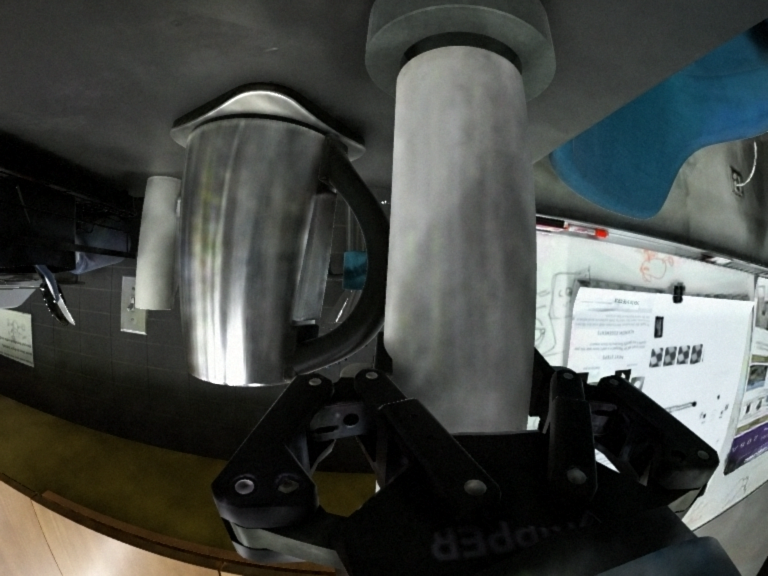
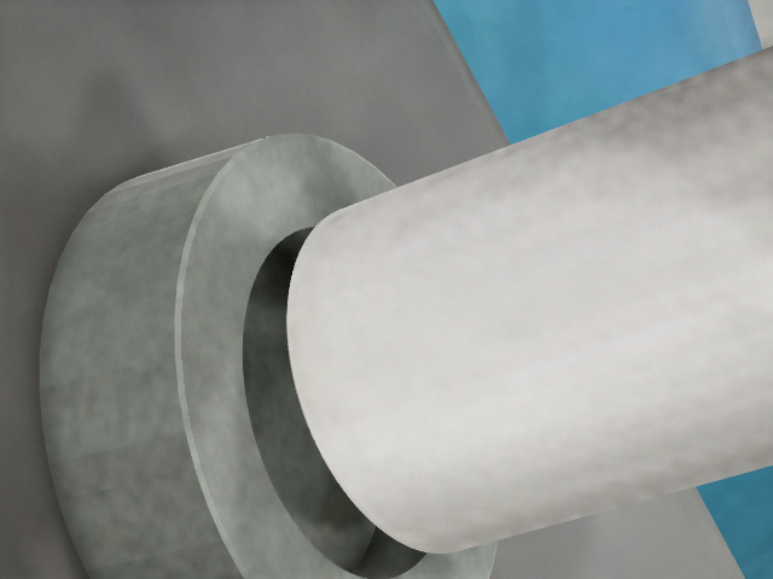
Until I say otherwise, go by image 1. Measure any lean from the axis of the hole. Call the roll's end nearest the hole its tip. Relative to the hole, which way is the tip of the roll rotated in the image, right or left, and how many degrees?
Left, 1.6 degrees
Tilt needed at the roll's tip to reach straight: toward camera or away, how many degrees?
Toward, 4.2°
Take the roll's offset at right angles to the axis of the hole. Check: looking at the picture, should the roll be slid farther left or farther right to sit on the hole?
Farther right
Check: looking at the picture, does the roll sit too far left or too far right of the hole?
Too far left
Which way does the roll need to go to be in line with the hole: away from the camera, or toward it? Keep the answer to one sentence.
It needs to go away from the camera.
